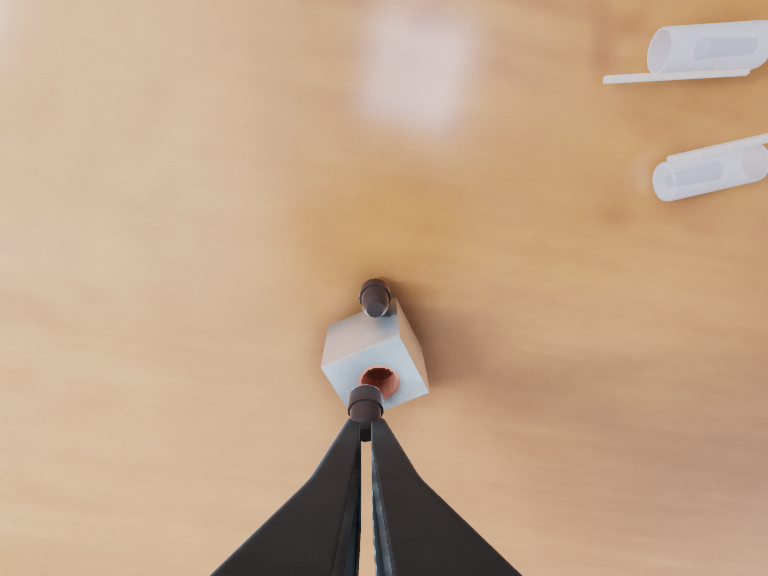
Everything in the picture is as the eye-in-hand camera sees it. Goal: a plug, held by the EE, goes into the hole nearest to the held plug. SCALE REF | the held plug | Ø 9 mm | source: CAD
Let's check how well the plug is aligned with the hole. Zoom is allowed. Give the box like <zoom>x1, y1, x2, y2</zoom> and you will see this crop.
<zoom>310, 320, 420, 430</zoom>
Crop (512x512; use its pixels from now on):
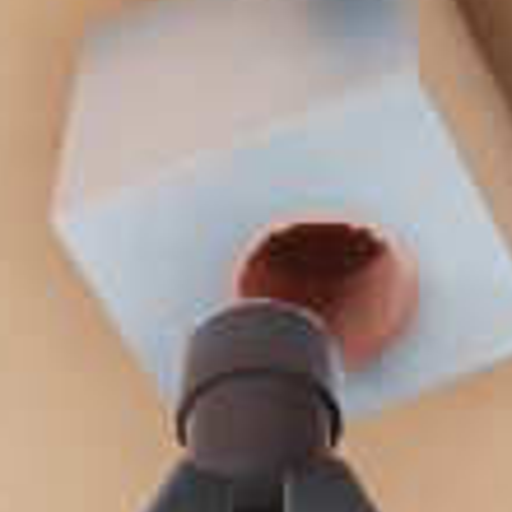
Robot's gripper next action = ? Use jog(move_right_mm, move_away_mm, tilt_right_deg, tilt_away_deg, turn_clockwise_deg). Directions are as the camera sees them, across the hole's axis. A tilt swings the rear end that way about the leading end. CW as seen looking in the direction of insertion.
jog(3.6, -0.8, -1, -10, 0)
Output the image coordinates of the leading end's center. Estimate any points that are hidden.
(259, 347)
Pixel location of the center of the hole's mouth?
(321, 291)
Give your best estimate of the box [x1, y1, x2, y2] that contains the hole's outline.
[238, 221, 404, 359]
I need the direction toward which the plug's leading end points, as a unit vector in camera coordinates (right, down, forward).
[-0.03, -0.55, 0.84]
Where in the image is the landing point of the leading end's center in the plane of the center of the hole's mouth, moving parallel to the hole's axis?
(260, 303)
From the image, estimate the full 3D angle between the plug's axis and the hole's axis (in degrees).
10
